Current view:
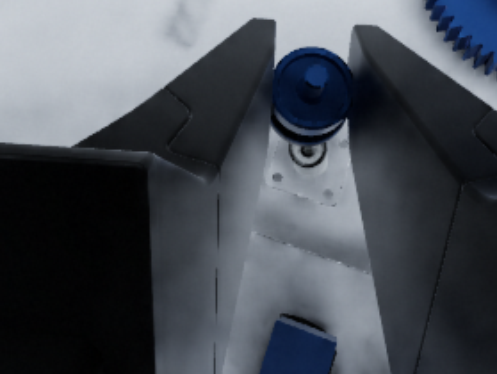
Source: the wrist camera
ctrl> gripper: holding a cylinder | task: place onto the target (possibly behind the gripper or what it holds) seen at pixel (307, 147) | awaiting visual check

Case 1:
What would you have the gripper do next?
Tilt the cylinder's upper end 6.5° to the left and 3.4° toward the top of the picture, pivoting on its lower end. Shift the cylinder 1.0 mm to the left and 1.6 mm toward the bottom of the picture. Then guide it straight on.
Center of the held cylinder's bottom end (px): (306, 105)
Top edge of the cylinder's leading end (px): (304, 66)
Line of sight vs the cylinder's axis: 12.0°
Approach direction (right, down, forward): [0.12, 0.35, 0.93]
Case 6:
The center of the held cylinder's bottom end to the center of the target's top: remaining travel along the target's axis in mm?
Can't tell exactly from nearly end-on: about 26 to 41 mm. A side view would help.
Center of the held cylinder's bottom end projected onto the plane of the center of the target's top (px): (312, 140)
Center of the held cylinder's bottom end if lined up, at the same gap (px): (300, 115)
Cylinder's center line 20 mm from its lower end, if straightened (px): (300, 71)
